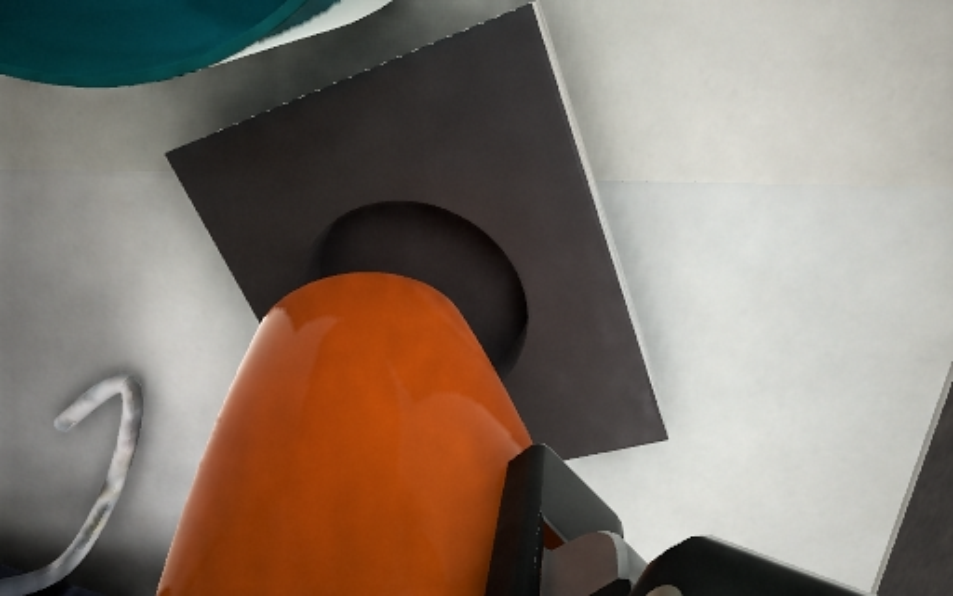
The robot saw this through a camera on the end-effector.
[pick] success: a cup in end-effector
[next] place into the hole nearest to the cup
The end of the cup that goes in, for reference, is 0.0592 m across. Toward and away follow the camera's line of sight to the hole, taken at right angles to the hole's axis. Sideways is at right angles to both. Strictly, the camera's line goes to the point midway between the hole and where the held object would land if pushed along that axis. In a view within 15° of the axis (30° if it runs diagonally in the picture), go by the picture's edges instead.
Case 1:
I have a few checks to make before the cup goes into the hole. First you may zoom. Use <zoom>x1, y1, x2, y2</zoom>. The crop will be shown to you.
<zoom>110, 26, 680, 596</zoom>
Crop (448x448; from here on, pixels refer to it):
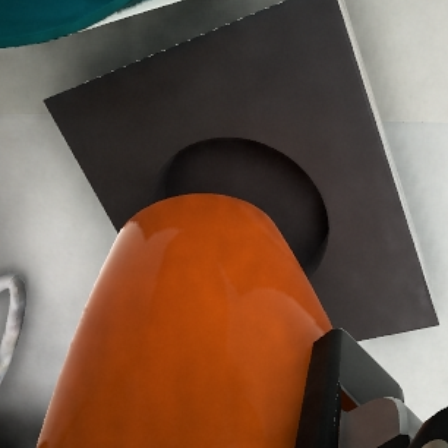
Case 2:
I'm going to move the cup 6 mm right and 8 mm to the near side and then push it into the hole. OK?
No. Tilt the cup's tail end 24 degrees left and 8 degrees to the near side, pivoting on its leading end. Then make that move, and push it straight in.
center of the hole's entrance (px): (236, 226)
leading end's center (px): (200, 252)
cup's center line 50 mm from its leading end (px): (208, 405)
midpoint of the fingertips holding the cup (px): (344, 376)
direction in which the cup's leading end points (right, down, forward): [-0.16, -0.69, 0.70]
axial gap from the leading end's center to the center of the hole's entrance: 11 mm
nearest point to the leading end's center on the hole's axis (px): (227, 242)
